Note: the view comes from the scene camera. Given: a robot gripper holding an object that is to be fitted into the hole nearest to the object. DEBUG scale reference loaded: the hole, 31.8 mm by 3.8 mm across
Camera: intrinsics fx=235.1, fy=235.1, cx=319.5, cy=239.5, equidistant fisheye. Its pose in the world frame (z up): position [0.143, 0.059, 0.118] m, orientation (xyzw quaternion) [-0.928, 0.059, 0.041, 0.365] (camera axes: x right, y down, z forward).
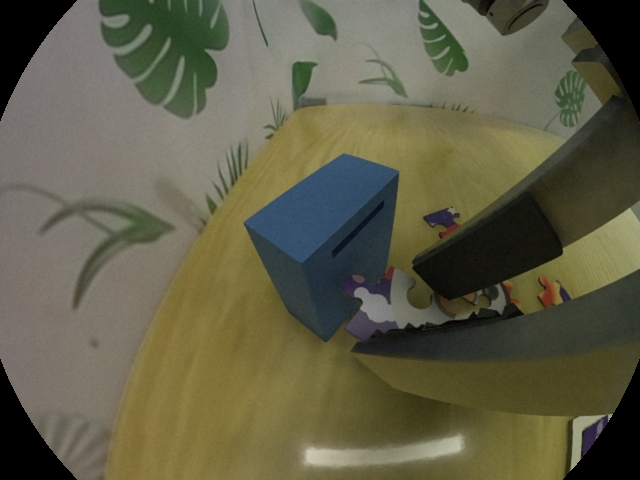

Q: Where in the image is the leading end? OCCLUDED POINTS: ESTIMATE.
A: [344, 280]
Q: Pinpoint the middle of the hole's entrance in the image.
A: [361, 226]
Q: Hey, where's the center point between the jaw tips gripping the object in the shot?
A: [410, 317]
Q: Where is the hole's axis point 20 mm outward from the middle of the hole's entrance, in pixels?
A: [412, 252]
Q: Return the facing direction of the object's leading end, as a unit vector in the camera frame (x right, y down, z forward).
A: [-0.77, -0.45, 0.44]
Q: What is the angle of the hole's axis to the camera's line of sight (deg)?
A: 66°
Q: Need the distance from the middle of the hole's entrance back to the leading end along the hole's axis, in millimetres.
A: 3.2 mm
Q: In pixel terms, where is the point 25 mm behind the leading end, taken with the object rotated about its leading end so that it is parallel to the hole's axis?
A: [404, 318]
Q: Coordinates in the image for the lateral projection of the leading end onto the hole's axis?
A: [368, 230]
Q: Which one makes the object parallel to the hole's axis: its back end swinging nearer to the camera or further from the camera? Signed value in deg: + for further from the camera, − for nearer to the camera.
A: -5
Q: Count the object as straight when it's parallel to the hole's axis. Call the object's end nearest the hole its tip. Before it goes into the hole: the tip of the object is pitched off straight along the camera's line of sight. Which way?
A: Toward the lens
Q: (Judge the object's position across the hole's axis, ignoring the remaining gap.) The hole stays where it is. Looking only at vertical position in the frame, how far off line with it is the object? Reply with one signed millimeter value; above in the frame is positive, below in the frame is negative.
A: -19.4 mm
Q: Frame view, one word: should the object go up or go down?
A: up
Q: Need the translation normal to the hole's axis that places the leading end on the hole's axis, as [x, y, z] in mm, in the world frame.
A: [10.2, 9.8, 13.8]
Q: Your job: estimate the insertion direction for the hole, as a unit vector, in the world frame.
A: [-0.69, 0.72, 0.00]
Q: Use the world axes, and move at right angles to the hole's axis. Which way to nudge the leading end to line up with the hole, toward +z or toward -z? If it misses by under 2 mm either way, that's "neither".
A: +z
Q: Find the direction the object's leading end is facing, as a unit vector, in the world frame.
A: [-0.72, 0.69, 0.07]
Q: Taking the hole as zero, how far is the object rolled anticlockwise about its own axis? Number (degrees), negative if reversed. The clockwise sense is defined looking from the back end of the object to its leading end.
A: -2
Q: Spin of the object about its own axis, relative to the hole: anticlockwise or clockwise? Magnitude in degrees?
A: clockwise, 2°
